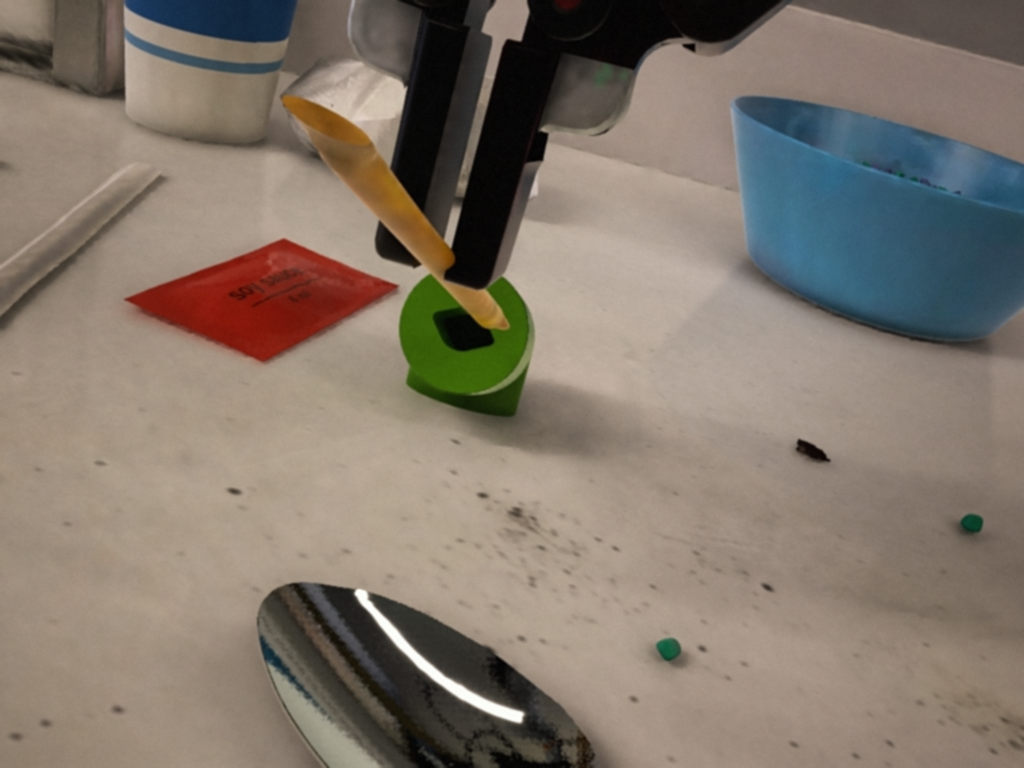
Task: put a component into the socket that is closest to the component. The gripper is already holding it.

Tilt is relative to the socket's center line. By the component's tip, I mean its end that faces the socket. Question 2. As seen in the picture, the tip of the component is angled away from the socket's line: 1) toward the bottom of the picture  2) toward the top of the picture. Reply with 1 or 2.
1
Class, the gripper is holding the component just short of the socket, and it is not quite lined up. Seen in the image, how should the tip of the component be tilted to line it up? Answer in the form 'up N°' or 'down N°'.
up 1.9°
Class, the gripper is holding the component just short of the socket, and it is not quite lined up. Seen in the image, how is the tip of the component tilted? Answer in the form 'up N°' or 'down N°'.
down 1.9°
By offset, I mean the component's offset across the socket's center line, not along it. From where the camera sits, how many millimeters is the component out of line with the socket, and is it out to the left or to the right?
8.8 mm, to the right
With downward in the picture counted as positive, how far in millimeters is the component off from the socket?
-1.3 mm
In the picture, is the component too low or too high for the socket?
It's too high in the picture.
